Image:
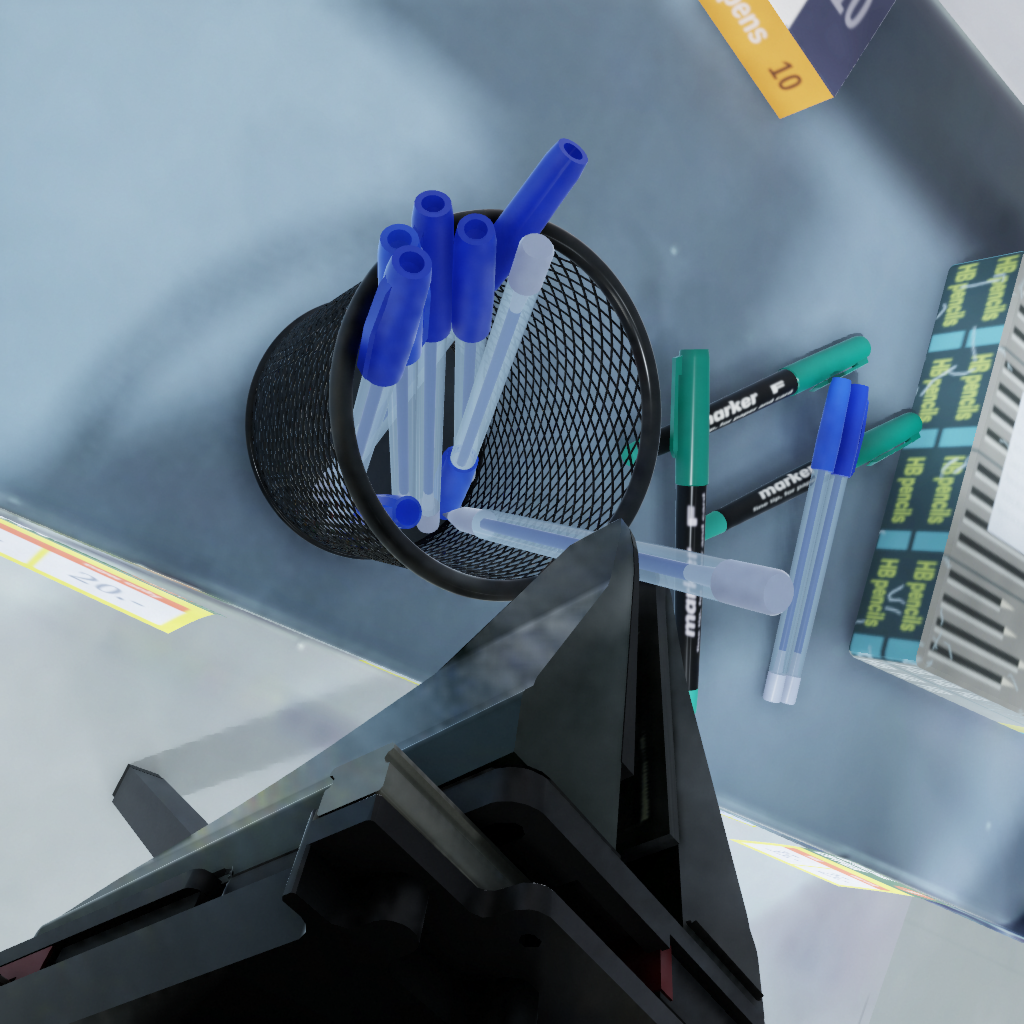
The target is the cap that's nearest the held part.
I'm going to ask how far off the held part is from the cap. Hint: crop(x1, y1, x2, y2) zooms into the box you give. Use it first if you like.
crop(350, 450, 500, 600)
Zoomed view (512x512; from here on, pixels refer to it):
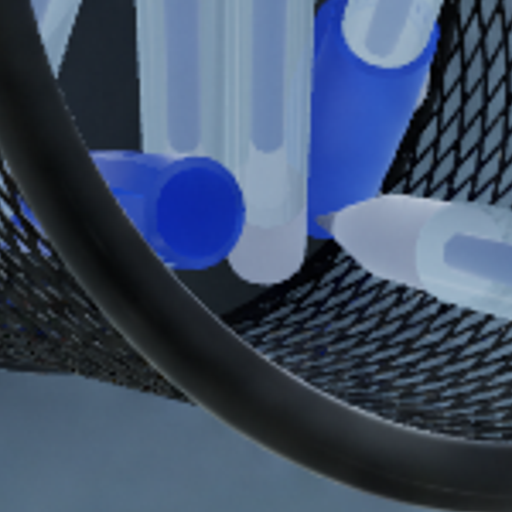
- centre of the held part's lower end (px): [318, 219]
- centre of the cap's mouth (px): [196, 212]
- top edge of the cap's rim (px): [199, 166]
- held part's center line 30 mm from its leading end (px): [493, 260]
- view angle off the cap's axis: 27 degrees
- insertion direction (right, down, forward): [-0.55, -0.03, 0.84]
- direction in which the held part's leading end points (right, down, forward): [-0.48, -0.10, 0.87]
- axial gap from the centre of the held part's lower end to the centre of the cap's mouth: 15.0 mm
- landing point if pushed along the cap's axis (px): [231, 213]
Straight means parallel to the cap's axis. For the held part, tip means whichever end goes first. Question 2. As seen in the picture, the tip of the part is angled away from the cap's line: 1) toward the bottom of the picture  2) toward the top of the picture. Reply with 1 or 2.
2
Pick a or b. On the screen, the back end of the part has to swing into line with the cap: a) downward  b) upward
b
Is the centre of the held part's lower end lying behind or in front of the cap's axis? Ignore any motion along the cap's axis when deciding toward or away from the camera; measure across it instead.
behind
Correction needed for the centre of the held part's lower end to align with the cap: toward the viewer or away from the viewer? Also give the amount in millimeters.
toward, 3.2 mm
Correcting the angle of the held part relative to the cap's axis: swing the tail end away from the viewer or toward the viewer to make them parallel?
away
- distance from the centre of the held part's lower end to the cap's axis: 3.2 mm
